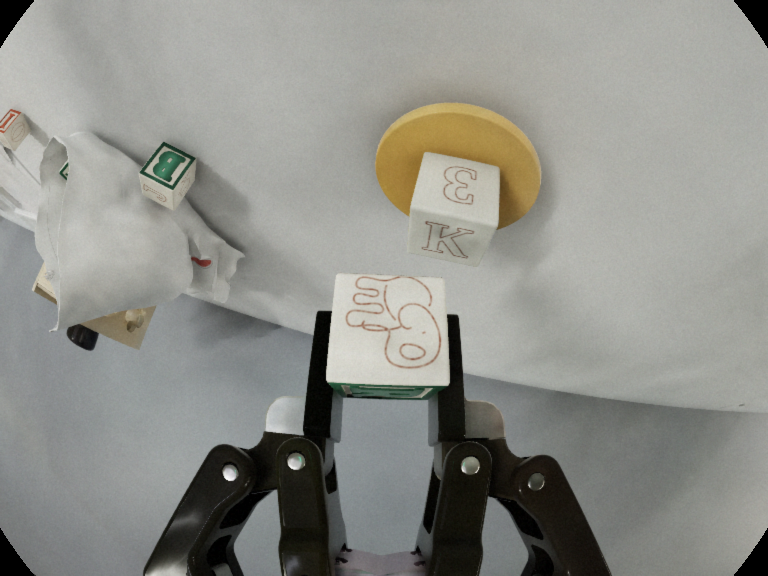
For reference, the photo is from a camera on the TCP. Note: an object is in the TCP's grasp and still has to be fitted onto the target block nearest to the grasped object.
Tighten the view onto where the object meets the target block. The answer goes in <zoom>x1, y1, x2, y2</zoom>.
<zoom>270, 130, 590, 450</zoom>
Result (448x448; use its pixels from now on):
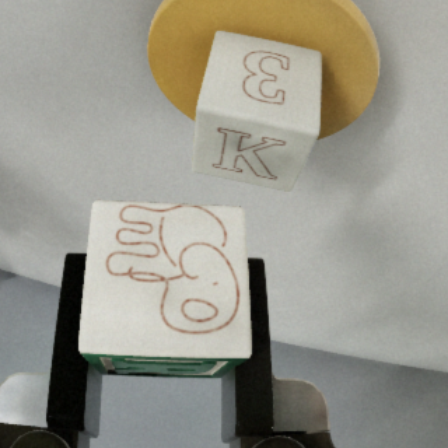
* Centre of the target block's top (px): (249, 155)
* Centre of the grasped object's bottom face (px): (165, 233)
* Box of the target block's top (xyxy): [190, 107, 321, 194]
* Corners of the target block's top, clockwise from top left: (194, 107), (321, 134), (291, 194), (190, 173)
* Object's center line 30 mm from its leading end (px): (162, 367)
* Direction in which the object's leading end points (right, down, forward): [0.03, -0.89, 0.46]
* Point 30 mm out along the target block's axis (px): (230, 261)
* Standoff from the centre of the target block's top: 2.84 cm
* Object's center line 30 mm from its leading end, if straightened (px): (131, 364)
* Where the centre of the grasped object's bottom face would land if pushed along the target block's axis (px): (191, 133)
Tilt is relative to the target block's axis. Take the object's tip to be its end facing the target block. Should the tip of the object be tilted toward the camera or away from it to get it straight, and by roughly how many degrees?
Toward the camera, 3°
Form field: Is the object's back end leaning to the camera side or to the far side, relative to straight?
The back end leans 3° to the camera side.
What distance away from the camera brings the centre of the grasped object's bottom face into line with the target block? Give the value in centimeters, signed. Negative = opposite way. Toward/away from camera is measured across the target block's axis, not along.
+0.41
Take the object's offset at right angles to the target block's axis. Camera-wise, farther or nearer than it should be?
Nearer
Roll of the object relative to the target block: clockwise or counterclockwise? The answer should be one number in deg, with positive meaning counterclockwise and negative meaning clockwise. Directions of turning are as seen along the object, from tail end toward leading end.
-3
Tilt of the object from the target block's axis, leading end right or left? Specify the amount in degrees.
Left, 12°
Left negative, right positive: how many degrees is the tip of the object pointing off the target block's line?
-12°
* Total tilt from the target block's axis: 12°
